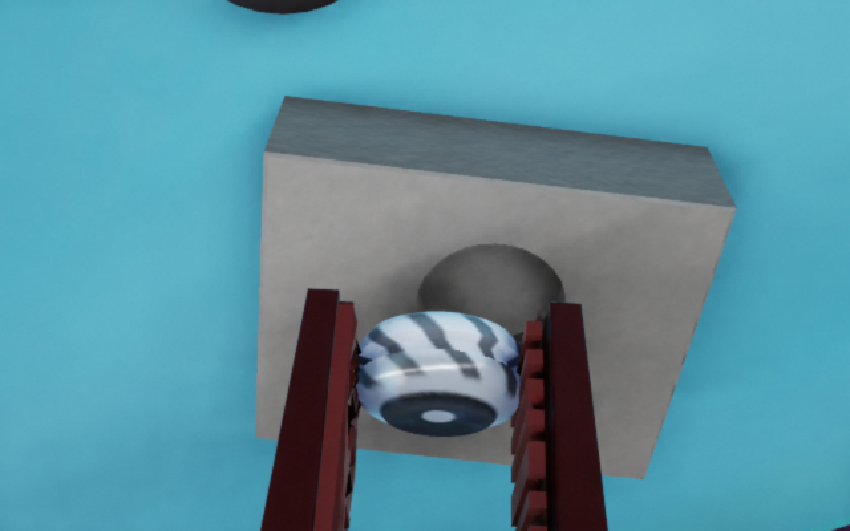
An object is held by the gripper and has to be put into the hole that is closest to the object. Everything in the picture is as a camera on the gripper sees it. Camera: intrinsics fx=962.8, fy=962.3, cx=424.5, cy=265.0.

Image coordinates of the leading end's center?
x=441, y=335

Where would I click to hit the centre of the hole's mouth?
x=490, y=307

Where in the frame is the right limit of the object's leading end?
x=513, y=336

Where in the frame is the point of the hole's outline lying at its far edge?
x=490, y=365

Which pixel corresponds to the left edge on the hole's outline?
x=416, y=308

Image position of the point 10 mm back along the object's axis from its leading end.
x=438, y=402

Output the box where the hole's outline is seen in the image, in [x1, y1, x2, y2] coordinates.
[415, 243, 565, 365]

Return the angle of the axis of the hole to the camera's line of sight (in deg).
36

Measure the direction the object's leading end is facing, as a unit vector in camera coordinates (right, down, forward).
[0.04, -0.86, 0.50]

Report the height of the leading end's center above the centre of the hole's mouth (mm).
18.9

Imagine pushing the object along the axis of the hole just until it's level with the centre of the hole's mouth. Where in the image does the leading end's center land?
x=442, y=261

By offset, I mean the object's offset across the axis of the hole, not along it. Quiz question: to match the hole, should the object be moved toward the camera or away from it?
Away from it

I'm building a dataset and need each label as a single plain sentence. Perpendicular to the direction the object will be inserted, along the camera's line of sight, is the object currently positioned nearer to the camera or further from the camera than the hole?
It is positioned nearer to the camera.

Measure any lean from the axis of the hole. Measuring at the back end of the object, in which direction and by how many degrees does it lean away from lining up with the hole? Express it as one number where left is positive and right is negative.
+2°

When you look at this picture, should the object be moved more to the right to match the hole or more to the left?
right

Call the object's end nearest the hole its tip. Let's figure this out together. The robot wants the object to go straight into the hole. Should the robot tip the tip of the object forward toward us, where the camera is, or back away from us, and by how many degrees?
Back away from us, 27 degrees.
